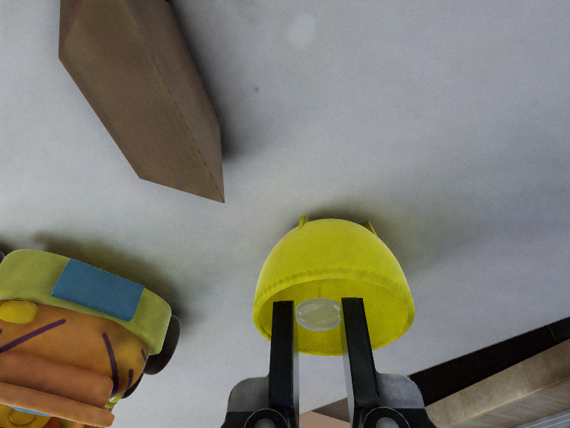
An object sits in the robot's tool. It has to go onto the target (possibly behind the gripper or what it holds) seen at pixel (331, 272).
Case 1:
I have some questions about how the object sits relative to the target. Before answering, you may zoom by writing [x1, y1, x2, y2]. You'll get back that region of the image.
[250, 220, 380, 350]
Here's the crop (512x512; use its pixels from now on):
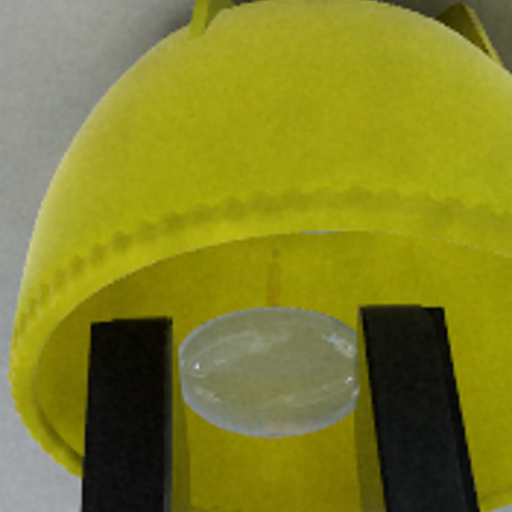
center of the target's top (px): (320,205)
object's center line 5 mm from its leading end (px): (275,395)
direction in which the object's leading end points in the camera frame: [0.02, -0.78, 0.63]
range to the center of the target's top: 15.8 cm
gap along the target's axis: 18.9 mm
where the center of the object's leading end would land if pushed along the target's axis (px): (266,183)
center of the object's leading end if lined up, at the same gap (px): (331,365)
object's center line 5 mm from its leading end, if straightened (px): (275,392)
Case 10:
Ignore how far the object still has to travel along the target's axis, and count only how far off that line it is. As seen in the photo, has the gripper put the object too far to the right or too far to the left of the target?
It has put it too far to the left.
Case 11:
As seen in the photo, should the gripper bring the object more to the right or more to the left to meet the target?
It should bring it more to the right.
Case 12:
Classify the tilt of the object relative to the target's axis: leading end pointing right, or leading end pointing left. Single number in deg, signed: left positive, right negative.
0
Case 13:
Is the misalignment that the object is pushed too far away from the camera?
No
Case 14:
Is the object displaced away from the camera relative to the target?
No
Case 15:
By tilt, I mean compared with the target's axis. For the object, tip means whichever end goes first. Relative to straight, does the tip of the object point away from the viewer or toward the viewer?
toward
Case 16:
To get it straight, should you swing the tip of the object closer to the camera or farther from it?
farther
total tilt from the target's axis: 6°
